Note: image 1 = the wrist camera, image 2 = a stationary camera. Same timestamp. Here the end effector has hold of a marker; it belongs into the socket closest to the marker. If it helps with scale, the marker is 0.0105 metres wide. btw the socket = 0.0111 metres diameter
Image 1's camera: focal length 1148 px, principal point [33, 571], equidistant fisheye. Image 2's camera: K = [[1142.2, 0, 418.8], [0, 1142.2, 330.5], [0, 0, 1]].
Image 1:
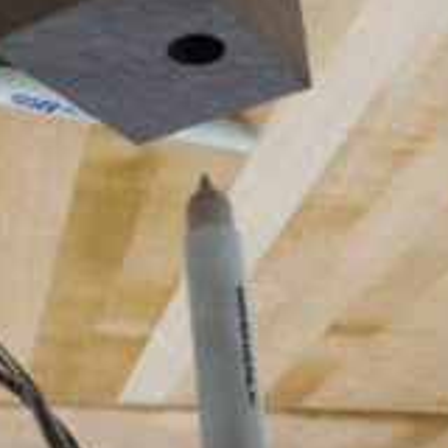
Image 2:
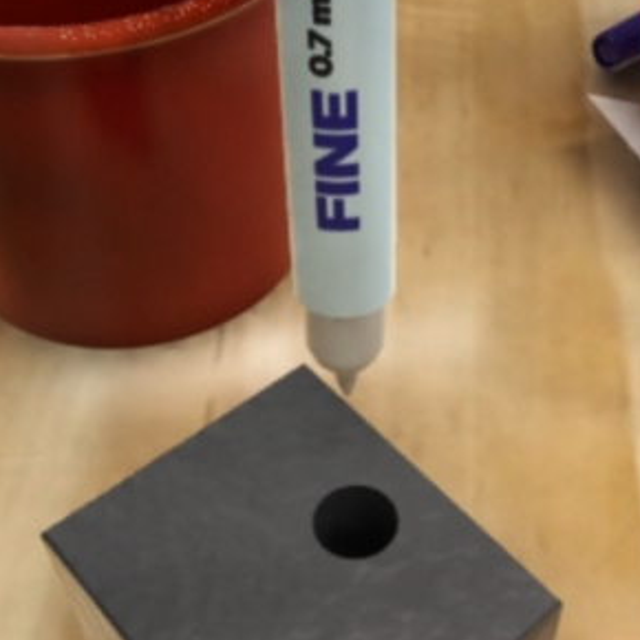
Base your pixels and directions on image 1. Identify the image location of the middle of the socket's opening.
[196, 50]
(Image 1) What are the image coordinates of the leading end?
[204, 174]
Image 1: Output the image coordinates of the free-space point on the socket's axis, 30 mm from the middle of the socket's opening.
[207, 188]
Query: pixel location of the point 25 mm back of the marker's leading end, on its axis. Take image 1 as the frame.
[218, 291]
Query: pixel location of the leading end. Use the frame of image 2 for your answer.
[347, 393]
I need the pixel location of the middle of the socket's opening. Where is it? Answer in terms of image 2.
[355, 521]
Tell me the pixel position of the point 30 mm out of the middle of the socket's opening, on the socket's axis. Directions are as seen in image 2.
[349, 375]
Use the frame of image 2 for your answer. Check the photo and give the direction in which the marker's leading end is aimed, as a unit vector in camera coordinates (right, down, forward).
[-0.02, 0.78, 0.62]
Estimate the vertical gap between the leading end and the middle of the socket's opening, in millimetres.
27.1 mm
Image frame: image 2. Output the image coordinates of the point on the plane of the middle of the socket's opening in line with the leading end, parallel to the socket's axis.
[353, 523]
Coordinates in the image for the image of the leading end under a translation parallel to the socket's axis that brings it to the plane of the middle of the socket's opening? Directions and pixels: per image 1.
[194, 50]
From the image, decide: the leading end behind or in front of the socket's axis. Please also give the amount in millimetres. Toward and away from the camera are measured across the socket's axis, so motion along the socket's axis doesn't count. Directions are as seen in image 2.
in front, 0.2 mm
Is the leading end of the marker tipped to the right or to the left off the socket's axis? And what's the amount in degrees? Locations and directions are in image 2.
left, 1°
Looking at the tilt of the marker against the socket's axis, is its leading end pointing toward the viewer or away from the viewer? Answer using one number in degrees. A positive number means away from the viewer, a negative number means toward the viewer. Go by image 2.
-10
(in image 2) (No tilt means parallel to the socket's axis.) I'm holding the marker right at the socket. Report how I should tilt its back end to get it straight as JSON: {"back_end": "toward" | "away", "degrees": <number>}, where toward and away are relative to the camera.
{"back_end": "toward", "degrees": 10}
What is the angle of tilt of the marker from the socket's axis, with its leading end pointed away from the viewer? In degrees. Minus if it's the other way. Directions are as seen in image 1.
10
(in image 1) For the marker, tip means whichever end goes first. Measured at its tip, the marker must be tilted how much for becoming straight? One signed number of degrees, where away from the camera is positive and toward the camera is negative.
-10°
